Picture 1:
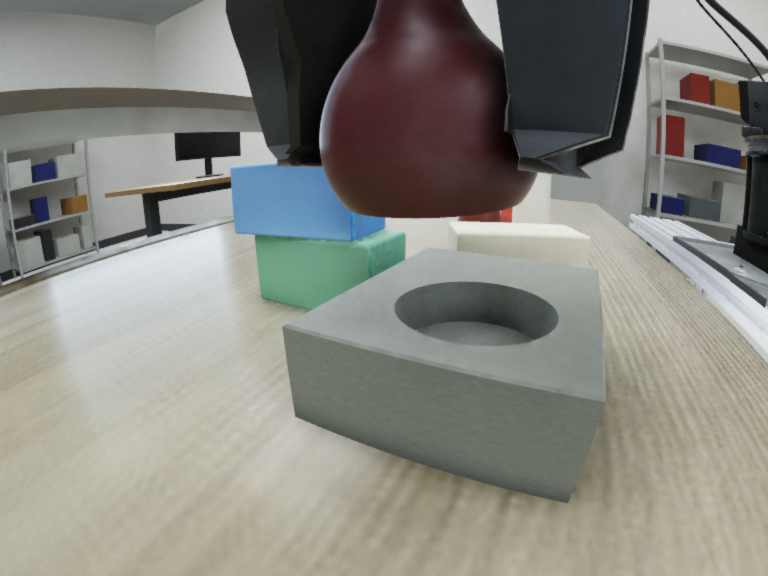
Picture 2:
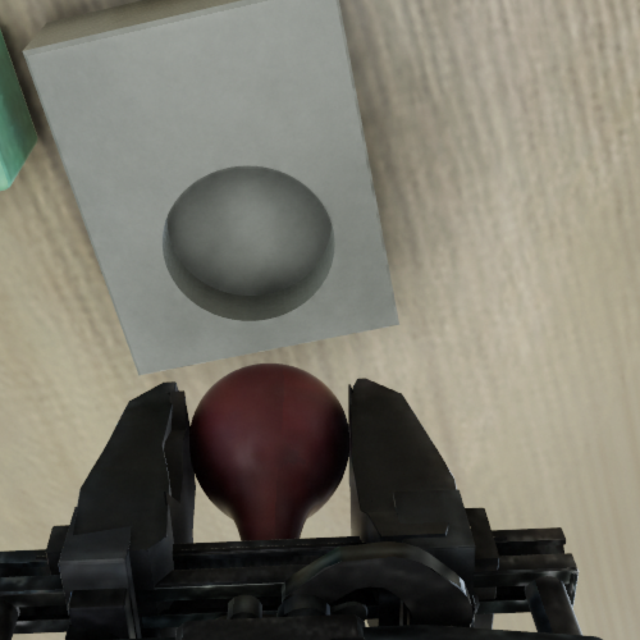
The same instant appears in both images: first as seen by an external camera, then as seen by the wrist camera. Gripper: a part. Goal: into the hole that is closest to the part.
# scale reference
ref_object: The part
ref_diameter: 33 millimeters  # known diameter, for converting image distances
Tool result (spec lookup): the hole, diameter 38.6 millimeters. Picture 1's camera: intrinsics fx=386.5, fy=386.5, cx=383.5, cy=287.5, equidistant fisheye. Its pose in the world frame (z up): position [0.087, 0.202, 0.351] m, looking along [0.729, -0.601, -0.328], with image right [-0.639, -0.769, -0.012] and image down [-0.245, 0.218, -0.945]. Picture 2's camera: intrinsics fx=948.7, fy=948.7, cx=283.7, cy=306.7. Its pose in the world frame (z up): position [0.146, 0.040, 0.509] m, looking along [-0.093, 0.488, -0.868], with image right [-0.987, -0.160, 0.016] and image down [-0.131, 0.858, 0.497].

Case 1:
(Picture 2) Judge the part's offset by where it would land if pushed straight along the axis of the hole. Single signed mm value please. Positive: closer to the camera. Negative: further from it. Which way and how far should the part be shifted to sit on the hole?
25.6
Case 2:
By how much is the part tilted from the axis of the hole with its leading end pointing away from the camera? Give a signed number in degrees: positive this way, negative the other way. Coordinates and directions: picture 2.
-7
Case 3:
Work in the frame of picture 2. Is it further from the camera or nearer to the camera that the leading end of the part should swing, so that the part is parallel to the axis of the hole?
further
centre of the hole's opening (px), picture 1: [477, 307]
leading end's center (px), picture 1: [434, 196]
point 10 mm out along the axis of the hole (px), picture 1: [479, 266]
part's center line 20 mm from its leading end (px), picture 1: [425, 67]
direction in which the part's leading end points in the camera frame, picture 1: [0.09, 0.91, 0.41]
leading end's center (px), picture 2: [269, 412]
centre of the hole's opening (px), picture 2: [248, 246]
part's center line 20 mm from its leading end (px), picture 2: [269, 482]
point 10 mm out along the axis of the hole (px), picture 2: [247, 267]
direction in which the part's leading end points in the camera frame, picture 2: [-0.02, -0.59, 0.81]
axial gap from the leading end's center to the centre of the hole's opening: 27.6 mm
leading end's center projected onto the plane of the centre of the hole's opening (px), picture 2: [269, 343]
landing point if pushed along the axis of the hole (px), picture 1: [429, 355]
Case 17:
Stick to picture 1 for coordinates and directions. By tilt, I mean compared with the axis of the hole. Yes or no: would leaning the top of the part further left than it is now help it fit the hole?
no
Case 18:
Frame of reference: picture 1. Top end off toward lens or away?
toward
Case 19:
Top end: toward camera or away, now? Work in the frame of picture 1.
toward
